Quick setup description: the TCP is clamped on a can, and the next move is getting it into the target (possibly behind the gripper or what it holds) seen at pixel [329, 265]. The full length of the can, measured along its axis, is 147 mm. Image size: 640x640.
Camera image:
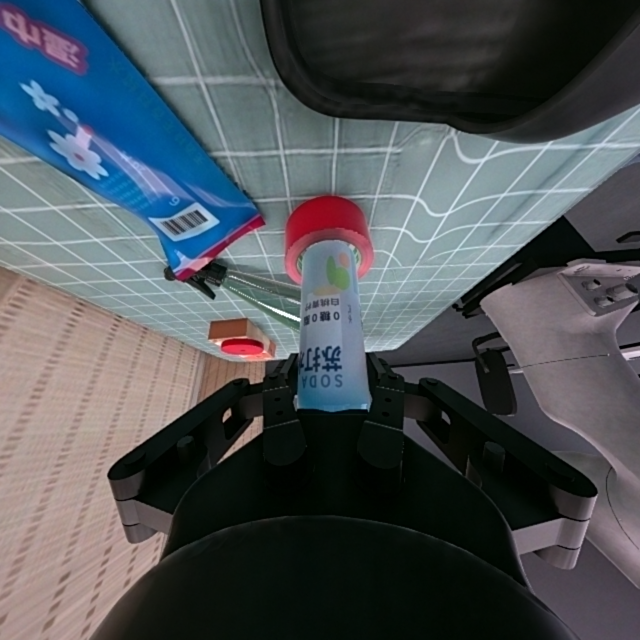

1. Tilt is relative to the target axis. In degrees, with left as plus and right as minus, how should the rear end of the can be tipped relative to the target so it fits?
-4°
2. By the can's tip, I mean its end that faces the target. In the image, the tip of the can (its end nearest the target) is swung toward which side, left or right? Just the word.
right
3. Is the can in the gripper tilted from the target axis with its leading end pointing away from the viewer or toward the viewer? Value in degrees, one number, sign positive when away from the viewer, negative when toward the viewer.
-1
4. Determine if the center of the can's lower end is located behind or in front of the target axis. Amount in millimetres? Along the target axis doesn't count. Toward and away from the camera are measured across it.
In front, 28.6 mm
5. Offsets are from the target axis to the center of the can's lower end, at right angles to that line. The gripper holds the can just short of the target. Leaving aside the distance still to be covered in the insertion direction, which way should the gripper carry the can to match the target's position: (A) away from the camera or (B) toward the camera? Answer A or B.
A
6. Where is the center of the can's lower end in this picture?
(328, 256)
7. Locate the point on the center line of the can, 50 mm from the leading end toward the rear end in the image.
(330, 301)
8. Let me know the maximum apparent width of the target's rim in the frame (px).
65 px
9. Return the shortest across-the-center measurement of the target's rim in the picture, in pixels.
43 px
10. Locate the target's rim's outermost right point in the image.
(361, 261)
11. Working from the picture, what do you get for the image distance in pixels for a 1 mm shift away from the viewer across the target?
0.6
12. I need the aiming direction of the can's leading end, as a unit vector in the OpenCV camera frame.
[-0.01, -0.92, 0.38]
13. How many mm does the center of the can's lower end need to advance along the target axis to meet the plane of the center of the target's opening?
12.5 mm
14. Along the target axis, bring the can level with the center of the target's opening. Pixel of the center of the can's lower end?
(327, 246)
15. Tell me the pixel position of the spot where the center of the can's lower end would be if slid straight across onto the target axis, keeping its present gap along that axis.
(330, 274)
